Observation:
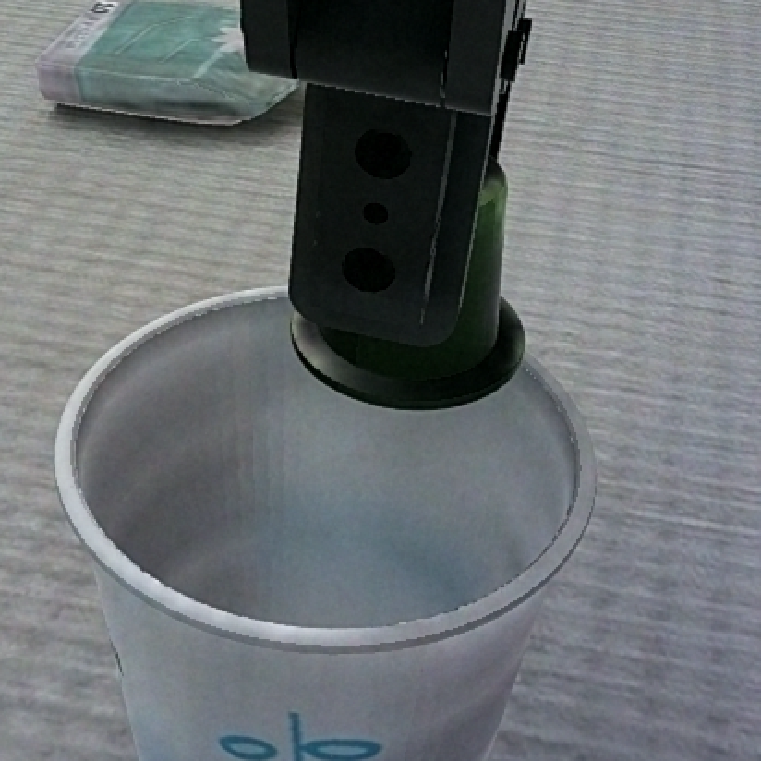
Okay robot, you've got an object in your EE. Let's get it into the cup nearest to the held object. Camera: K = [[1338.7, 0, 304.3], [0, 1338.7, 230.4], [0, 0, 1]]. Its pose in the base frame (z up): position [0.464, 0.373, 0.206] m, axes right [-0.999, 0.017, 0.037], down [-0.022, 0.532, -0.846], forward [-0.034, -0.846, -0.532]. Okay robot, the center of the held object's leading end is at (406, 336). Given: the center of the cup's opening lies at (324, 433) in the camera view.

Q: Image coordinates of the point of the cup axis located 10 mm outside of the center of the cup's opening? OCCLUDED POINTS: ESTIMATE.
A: (328, 375)

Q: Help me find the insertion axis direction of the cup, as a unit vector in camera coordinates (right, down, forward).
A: [-0.04, 0.85, 0.53]

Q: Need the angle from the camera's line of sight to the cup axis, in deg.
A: 49

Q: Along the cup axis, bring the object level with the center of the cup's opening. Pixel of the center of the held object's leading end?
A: (404, 357)

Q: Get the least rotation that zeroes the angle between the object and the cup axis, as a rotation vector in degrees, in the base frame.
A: [0, 0, 0]

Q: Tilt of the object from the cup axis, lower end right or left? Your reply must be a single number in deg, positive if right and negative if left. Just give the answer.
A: 0

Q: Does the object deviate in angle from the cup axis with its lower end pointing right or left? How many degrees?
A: 0°

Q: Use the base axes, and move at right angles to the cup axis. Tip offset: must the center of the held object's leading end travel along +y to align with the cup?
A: Yes

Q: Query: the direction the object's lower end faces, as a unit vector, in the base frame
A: [-0.01, 0.00, -1.00]

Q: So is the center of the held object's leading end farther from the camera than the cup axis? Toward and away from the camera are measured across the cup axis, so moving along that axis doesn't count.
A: Yes

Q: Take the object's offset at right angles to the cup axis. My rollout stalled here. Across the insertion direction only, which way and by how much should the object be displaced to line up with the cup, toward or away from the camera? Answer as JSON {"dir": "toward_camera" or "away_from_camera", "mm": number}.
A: {"dir": "toward_camera", "mm": 18.5}

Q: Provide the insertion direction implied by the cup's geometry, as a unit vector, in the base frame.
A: [0.00, 0.00, -1.00]
